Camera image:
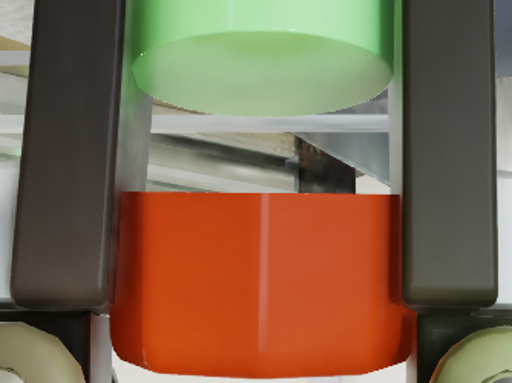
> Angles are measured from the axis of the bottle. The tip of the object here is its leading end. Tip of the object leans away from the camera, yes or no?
No

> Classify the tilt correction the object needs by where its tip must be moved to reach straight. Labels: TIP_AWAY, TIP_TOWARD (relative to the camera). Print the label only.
TIP_AWAY
